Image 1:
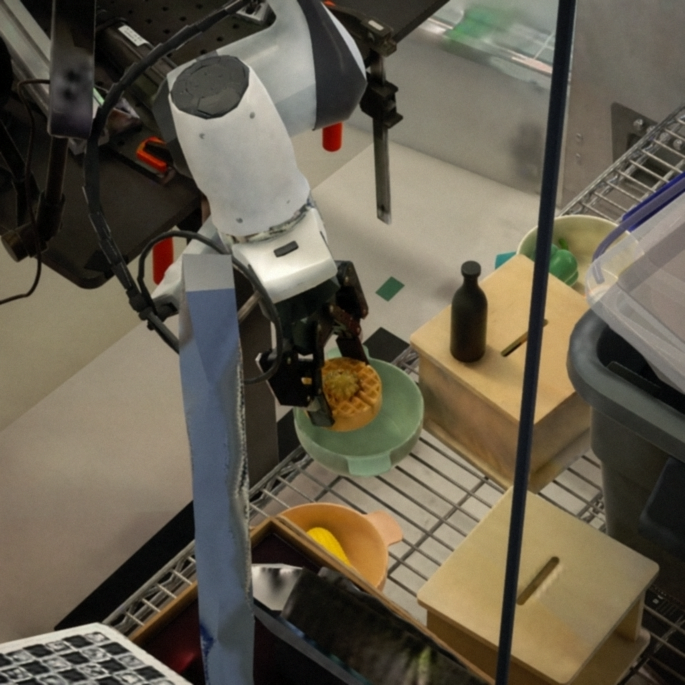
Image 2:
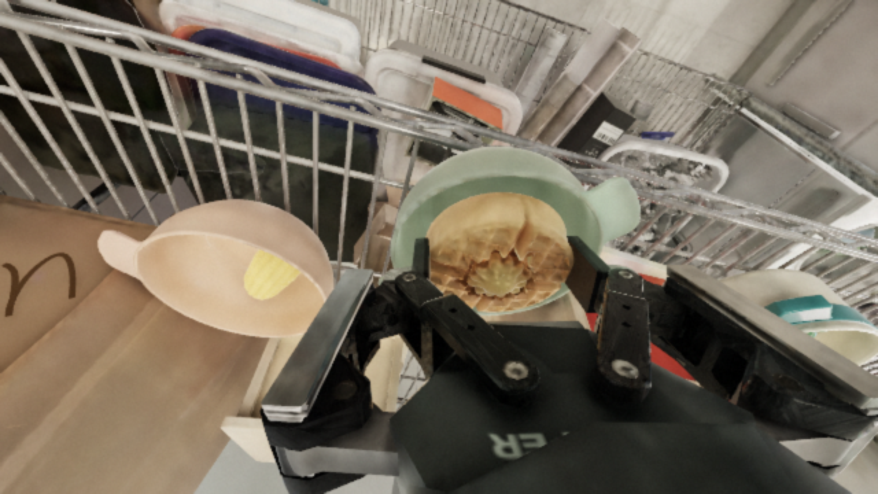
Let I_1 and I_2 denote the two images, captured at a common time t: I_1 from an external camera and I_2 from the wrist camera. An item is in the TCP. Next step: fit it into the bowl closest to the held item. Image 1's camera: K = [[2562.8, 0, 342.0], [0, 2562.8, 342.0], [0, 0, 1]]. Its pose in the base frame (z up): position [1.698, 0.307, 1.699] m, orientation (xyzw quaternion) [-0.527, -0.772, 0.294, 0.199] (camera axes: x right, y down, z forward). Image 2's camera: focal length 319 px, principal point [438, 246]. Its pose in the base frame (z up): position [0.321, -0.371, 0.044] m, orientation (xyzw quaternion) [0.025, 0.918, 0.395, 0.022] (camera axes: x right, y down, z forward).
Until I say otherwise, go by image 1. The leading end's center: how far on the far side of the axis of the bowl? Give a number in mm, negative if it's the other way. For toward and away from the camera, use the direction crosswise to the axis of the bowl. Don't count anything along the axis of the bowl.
4.8
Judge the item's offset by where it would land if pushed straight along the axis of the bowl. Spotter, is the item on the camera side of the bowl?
No
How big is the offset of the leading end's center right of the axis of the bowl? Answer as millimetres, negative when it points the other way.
-15.0
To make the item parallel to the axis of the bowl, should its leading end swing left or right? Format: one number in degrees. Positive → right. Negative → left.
0.7
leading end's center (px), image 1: [341, 401]
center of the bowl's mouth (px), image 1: [358, 407]
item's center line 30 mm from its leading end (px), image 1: [342, 380]
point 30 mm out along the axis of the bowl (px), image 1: [358, 385]
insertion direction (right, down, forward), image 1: [0.00, 0.66, 0.75]
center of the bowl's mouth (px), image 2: [493, 260]
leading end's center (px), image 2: [493, 243]
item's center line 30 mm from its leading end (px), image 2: [499, 289]
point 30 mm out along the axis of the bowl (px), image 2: [498, 304]
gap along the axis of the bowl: 1.9 mm
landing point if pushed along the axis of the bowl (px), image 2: [493, 241]
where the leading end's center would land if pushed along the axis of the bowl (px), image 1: [341, 403]
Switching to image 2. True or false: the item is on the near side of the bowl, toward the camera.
True
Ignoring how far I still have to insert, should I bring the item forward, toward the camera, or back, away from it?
I should bring it back.
